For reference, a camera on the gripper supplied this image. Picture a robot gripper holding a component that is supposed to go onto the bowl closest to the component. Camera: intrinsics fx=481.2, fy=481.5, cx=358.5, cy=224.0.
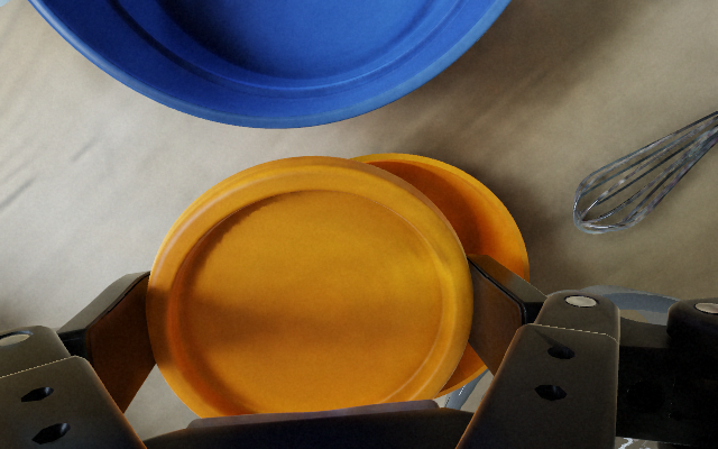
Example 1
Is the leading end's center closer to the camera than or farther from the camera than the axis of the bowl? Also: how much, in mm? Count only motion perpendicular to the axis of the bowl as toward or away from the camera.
1.2 mm farther
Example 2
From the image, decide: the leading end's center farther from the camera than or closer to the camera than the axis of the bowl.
Farther
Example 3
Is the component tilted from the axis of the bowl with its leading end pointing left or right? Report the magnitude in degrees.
6° left
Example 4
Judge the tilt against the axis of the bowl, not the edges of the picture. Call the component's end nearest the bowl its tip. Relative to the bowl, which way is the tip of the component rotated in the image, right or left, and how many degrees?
Left, 6 degrees
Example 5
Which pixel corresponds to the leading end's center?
(314, 311)
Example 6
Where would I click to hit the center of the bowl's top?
(386, 291)
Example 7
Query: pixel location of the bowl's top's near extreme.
(396, 150)
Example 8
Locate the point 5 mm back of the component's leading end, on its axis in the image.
(315, 321)
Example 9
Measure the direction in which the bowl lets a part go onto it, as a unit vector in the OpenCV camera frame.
[0.01, -0.32, 0.95]
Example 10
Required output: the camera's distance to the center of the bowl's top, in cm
13.0 cm
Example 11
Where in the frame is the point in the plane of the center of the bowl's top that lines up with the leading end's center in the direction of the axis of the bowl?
(318, 293)
